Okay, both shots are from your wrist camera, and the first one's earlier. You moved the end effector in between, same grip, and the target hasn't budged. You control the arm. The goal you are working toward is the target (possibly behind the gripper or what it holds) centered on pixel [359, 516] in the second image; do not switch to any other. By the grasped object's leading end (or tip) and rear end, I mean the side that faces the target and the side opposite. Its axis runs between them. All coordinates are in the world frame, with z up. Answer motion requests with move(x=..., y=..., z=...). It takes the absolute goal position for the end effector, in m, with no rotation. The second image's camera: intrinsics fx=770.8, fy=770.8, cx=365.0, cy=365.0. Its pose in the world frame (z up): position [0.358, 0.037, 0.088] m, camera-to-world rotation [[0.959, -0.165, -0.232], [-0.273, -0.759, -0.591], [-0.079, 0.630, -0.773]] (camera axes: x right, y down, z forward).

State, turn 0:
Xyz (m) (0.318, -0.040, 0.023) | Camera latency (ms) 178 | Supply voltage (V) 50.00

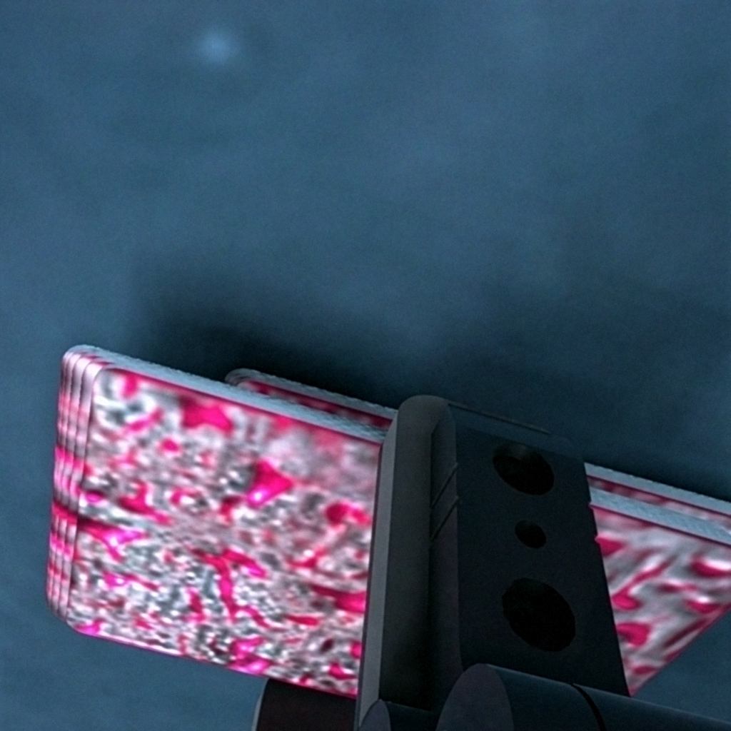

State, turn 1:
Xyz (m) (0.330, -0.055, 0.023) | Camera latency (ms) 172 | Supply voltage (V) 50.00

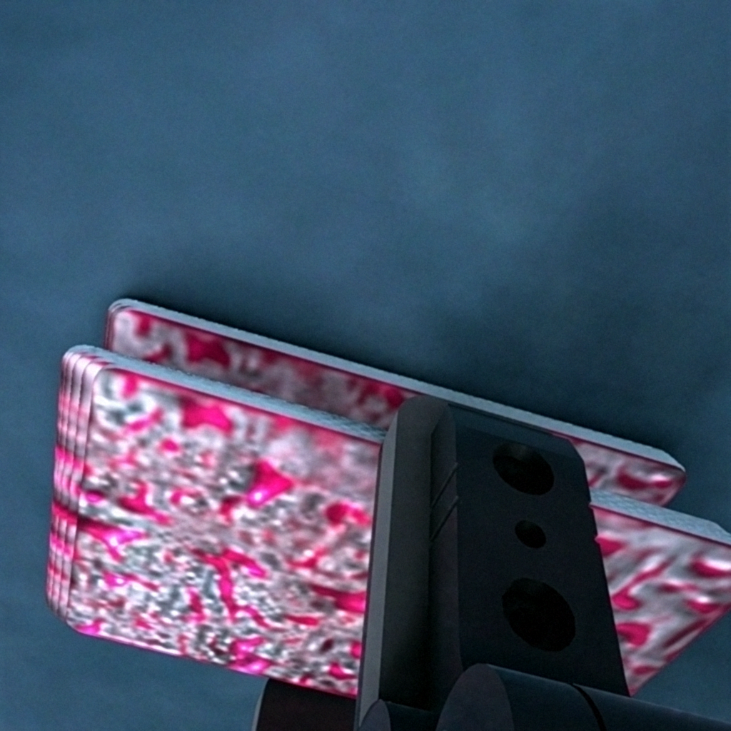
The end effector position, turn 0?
(0.318, -0.040, 0.023)
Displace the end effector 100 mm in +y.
move(x=0.330, y=0.045, z=0.023)
